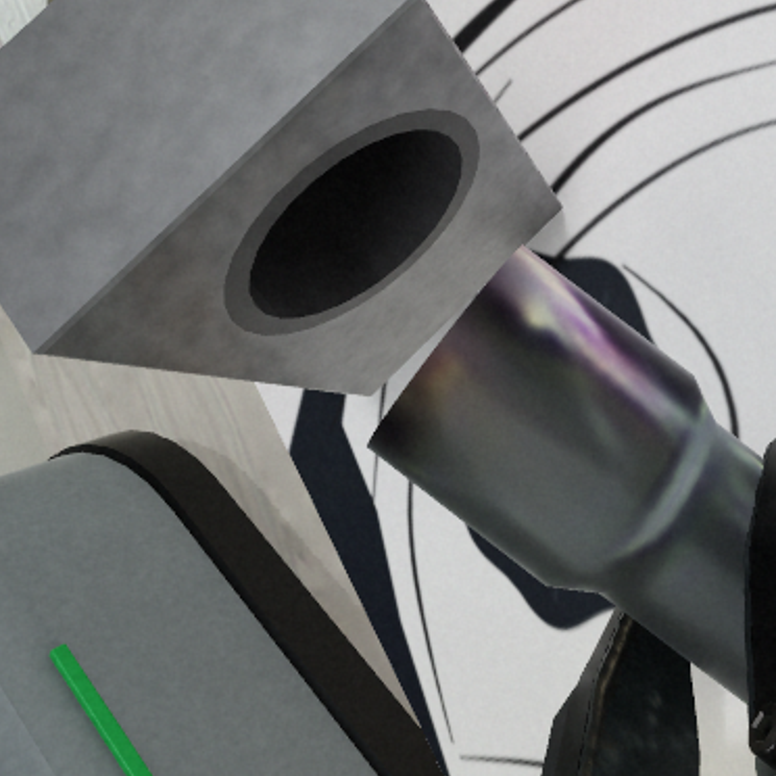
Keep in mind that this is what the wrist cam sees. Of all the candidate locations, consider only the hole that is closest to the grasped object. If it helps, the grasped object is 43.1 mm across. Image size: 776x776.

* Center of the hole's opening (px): [364, 228]
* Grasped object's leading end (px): [448, 343]
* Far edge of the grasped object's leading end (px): [449, 350]
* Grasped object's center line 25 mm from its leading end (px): [562, 430]
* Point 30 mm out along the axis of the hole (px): [467, 342]
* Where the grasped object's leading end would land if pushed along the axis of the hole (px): [353, 236]
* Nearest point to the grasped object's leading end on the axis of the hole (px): [459, 333]
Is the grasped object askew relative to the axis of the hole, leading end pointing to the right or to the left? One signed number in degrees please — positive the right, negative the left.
-10.4
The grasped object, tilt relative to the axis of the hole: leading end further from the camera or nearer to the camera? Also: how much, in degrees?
14.7° nearer
